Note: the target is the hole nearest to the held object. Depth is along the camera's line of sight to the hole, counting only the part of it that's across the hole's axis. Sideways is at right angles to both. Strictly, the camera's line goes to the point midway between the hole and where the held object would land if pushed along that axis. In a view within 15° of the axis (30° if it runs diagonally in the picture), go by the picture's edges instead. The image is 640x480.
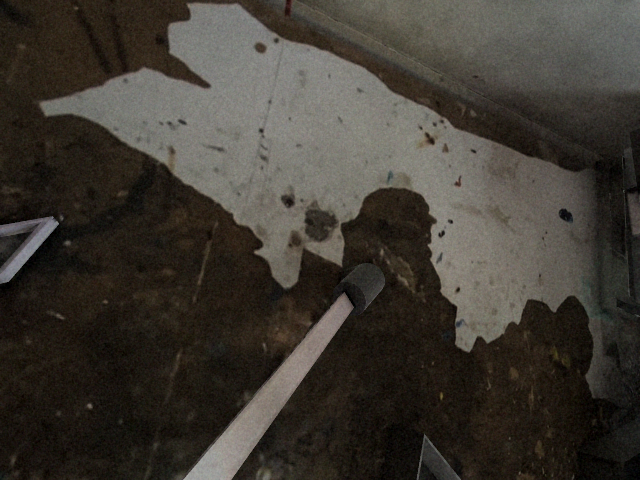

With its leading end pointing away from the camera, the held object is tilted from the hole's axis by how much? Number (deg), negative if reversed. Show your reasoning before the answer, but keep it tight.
If it were straight, the held object would be seen about 36° from end-on
It's seen about 28° from end-on
Its rear end leans 36 - 28 = 8° toward the camera, so its leading end points away from the camera
So: 8

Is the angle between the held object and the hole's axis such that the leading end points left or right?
left
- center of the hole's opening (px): (348, 299)
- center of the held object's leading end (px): (347, 300)
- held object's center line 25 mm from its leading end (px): (338, 311)
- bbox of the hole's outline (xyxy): [341, 288, 356, 309]
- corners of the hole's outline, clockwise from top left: (341, 290), (346, 288), (356, 307), (351, 309)
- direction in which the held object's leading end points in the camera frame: [0.36, -0.22, 0.90]
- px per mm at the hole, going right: 1.2
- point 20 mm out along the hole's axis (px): (338, 309)
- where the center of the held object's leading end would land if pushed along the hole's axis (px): (349, 299)
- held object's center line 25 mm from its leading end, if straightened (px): (335, 313)
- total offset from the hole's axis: 0.2 mm
